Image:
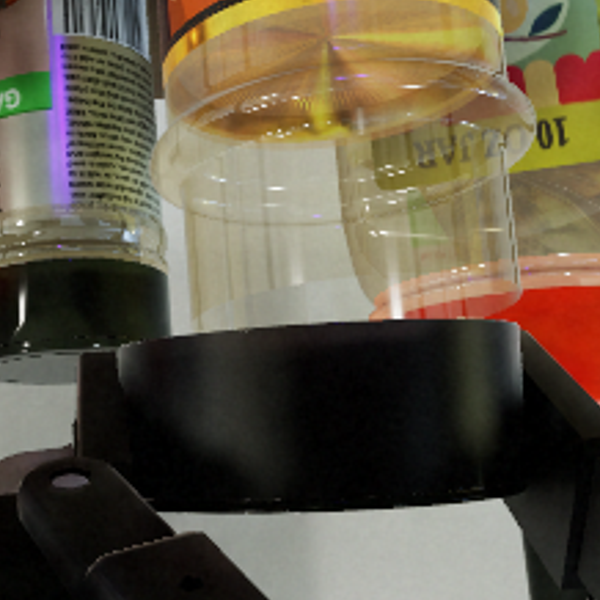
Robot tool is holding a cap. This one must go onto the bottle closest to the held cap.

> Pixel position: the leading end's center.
(312,339)
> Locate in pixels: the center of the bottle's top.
(339,177)
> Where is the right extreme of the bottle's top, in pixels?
(527,154)
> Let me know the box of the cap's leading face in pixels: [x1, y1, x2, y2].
[117, 317, 517, 355]
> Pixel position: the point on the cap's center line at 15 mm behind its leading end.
(318,444)
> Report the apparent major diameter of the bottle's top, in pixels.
368
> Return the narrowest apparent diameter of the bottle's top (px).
117
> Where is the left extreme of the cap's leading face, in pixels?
(120,351)
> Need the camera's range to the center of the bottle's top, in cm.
16.8 cm
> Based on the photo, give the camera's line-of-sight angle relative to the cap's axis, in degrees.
86.1
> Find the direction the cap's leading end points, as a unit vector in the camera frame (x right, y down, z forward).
[-0.05, -1.00, 0.04]
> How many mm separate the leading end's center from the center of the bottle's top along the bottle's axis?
24.0 mm
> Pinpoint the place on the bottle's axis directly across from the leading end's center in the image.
(354,338)
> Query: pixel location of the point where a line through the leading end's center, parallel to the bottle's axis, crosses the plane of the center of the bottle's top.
(297,177)
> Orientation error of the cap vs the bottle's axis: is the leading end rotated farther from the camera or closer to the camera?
Closer
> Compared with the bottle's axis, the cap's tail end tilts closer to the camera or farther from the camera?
Farther
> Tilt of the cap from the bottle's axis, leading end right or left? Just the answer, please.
Right
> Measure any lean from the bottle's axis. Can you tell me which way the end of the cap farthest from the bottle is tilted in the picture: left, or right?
Left
